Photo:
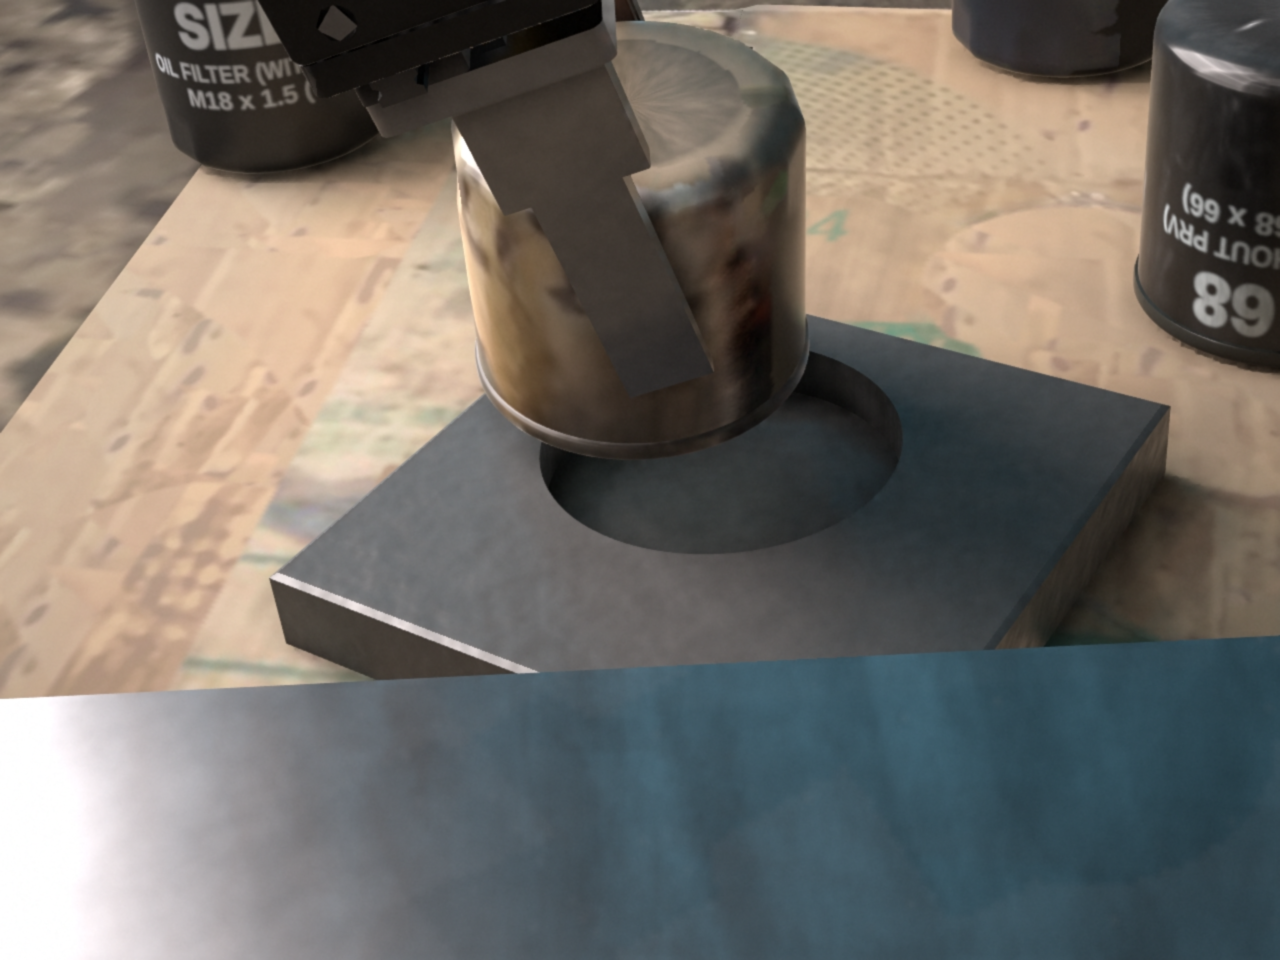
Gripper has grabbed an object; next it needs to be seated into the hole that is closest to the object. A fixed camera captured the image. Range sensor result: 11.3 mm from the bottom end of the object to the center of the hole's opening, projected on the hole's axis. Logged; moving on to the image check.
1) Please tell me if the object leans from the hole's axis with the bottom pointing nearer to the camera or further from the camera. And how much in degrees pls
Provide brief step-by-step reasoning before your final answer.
If it were straight, the object would be seen about 57° from end-on
It's seen about 50° from end-on
Its rear end leans 57 - 50 = 7° nearer to the camera, so its bottom points further from the camera
Answer: 7 degrees further
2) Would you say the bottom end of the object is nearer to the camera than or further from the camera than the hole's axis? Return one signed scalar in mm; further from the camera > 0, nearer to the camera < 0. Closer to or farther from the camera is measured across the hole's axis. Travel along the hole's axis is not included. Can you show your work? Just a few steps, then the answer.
Bottom at [642, 353], hole at [719, 440]
Gap along the axis ≈ 11.3 mm
Pushed straight in, it lands at [647, 398]
Its miss has a component of 48.4 px further from the camera
Scale that way ≈ 2.79 px/mm
Offset = 48.4 / 2.79 = 17.3 mm
Answer: 17.3
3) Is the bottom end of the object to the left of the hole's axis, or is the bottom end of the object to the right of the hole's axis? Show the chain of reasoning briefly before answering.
Bottom at [642, 353], hole at [719, 440]
Gap along the axis ≈ 11.3 mm
Pushed straight in, it lands at [647, 398]
Its miss has a component of 68.0 px to the left
Scale that way ≈ 4.91 px/mm
Offset = 68.0 / 4.91 = 13.8 mm
Answer: left
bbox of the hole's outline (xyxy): [540, 342, 903, 554]
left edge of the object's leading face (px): [479, 364]
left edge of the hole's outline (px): [539, 457]
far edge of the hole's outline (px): [708, 343]
